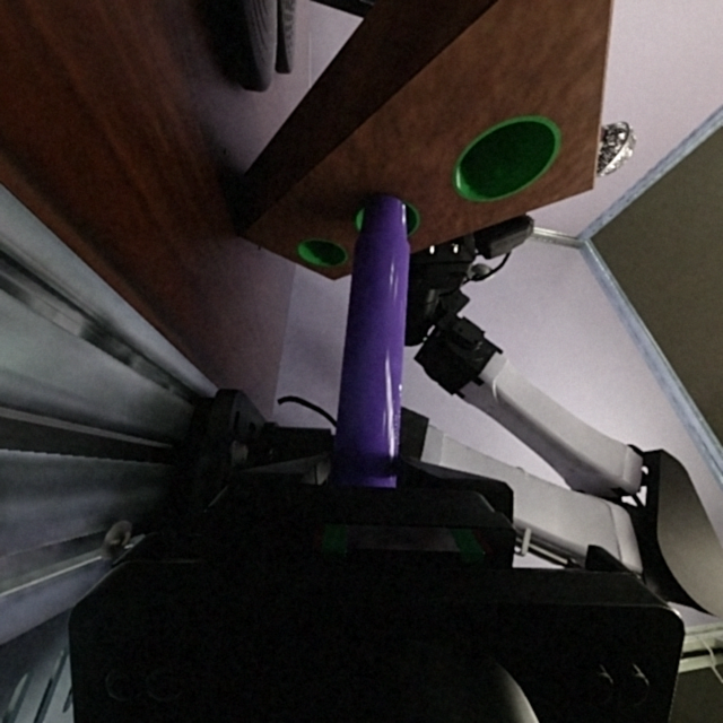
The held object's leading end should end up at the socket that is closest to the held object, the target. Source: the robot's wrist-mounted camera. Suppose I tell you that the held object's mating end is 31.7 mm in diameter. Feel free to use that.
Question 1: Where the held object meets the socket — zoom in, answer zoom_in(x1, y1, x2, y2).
zoom_in(180, 100, 480, 400)
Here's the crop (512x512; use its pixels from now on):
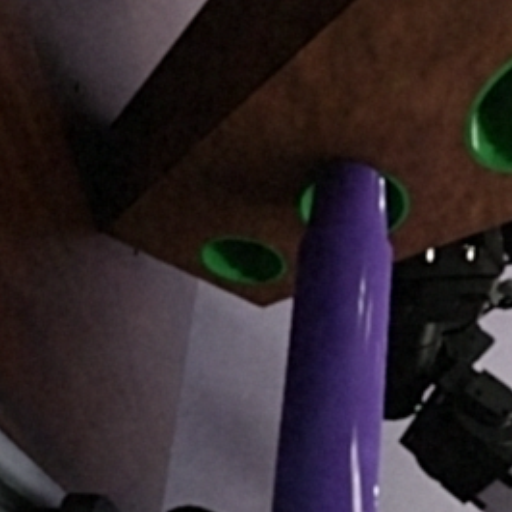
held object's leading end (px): [349, 188]
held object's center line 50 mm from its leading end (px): [338, 332]
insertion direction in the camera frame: [0.06, -0.99, 0.08]
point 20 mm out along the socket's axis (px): [349, 261]
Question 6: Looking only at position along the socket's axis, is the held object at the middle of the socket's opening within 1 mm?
yes
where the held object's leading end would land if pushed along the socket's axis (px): [349, 185]
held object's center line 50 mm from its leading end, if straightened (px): [341, 332]
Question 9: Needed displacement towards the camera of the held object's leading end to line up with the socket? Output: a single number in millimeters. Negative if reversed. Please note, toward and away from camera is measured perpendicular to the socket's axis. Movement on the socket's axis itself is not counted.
-12.0
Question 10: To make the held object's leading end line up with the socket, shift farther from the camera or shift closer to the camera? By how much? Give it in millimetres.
farther, 12.0 mm
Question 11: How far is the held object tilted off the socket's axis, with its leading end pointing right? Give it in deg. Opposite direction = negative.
1
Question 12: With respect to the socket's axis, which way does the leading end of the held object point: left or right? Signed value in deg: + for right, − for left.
1
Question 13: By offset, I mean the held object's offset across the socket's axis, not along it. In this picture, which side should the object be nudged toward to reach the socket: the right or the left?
It should be nudged toward the right.
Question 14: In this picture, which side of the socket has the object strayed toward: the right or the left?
It has strayed toward the left.
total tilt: 1 degree
